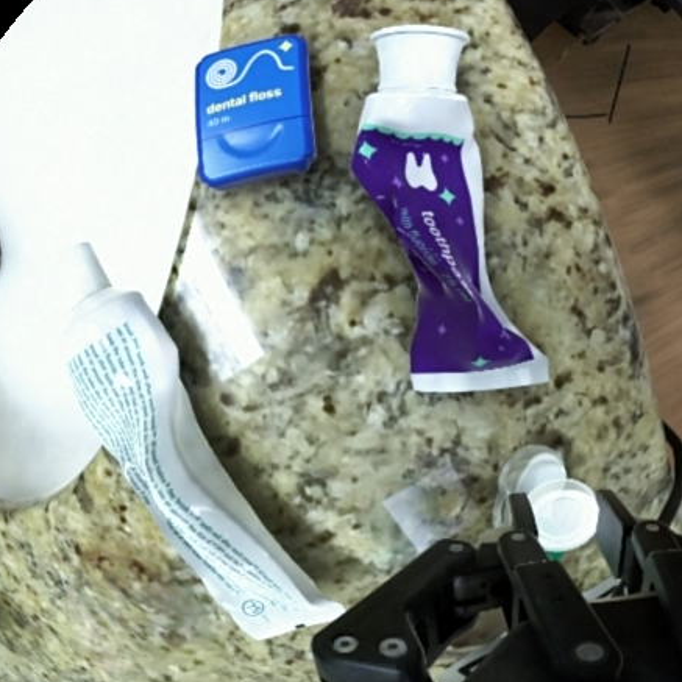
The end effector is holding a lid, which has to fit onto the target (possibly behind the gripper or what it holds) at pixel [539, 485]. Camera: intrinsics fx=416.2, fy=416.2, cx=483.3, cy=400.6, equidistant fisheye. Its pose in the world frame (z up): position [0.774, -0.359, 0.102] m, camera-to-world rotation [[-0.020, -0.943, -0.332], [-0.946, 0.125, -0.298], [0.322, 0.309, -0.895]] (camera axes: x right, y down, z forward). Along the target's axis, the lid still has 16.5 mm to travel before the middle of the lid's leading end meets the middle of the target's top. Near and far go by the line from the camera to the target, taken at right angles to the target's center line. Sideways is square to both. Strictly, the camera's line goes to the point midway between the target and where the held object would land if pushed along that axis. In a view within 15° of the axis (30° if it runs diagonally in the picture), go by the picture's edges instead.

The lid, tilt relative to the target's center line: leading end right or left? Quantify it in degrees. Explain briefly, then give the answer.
Leading end at [559, 511]
10 mm back along its center line: [563, 526]
If it were straight, that would be at [571, 524]
The difference has a component of 6.9 px left
At about 2.55 px/mm, that's 6.9 / 2.55 = 2.7 mm
Its back end leans asin(2.7 / 10) = 16° that way, so its leading end points right
=> Right, 16°
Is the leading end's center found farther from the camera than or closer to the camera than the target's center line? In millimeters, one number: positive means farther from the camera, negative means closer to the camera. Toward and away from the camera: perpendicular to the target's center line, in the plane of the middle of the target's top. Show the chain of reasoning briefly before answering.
Leading end at [559, 511], target at [539, 485]
Gap along the axis ≈ 16.5 mm
Pushed straight on, it lands at [542, 492]
Its miss has a component of 6.7 px farther from the camera
Scale that way ≈ 1.71 px/mm
Offset = 6.7 / 1.71 = 3.9 mm
=> 3.9
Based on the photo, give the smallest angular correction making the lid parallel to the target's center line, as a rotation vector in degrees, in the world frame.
[19, 1, 0]
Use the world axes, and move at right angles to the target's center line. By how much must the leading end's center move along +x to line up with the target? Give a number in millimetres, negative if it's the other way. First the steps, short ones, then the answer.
Move right ≈ 1.2 mm, along [0.60, -0.80, 0.00]
Move farther from the camera ≈ -3.9 mm, along [-0.80, -0.60, 0.00]
x: 1.2 × 0.6 + -3.9 × -0.8 = 3.8 mm
=> 3.8
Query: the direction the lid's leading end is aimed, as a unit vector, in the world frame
[0.02, -0.32, -0.95]
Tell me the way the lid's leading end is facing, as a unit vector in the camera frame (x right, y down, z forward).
[0.00, -0.35, 0.94]
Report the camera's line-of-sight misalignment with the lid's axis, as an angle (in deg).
37°
